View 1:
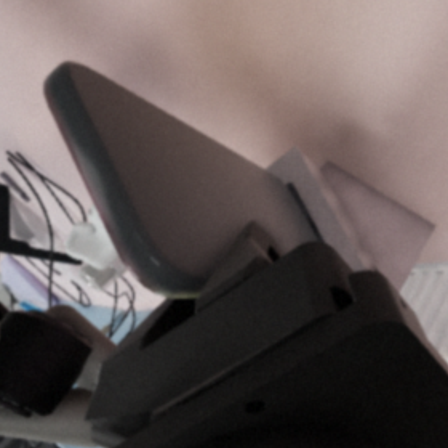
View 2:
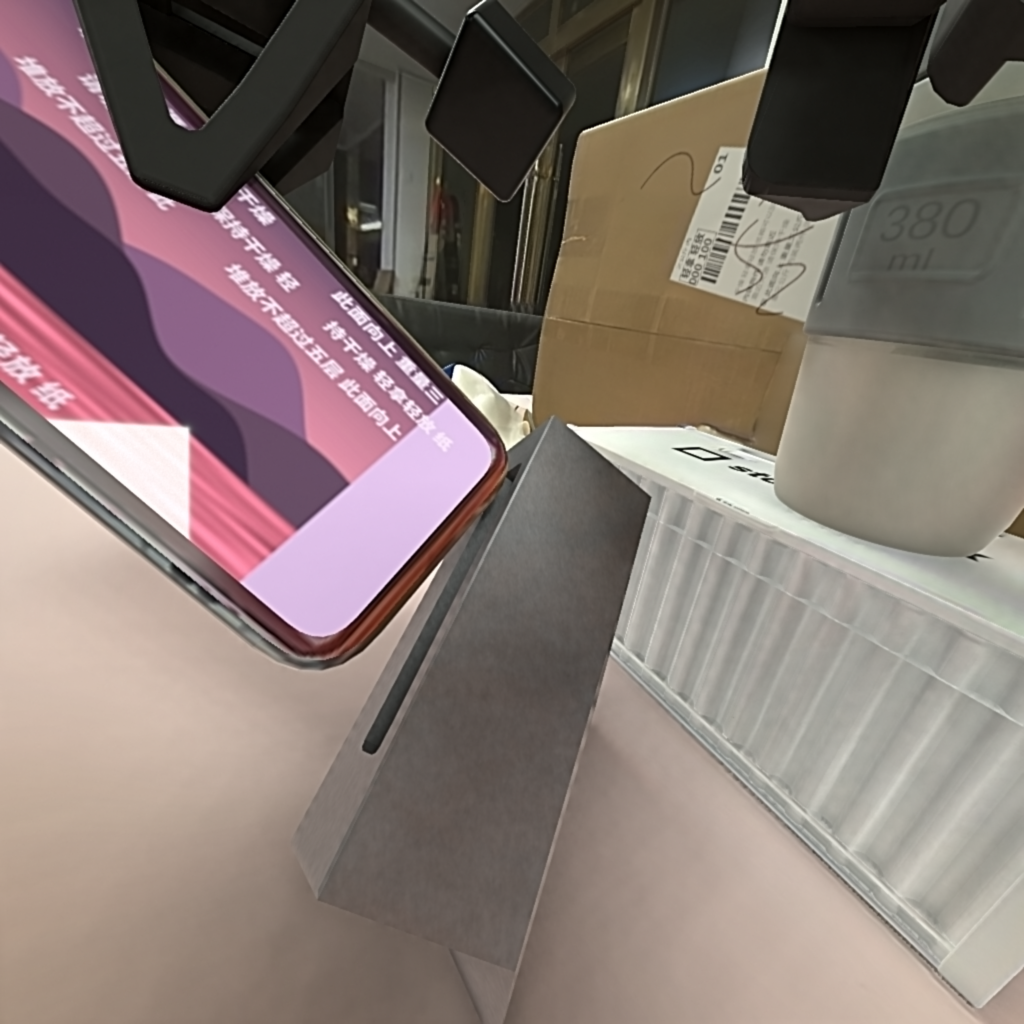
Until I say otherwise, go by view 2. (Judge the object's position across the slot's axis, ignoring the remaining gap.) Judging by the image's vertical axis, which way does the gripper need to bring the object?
Down

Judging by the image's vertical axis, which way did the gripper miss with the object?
Up

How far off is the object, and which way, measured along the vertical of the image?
2.7 mm toward the top

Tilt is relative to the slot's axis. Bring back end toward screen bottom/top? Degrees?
Toward screen bottom, 10°

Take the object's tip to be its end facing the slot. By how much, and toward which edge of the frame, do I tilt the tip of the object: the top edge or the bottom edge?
10° toward the top edge

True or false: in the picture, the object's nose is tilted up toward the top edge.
False

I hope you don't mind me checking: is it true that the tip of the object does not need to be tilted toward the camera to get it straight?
Yes

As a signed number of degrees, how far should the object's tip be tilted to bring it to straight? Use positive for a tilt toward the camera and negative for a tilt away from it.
-3°

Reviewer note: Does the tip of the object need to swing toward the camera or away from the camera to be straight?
The tip needs to swing 3° away from the camera.
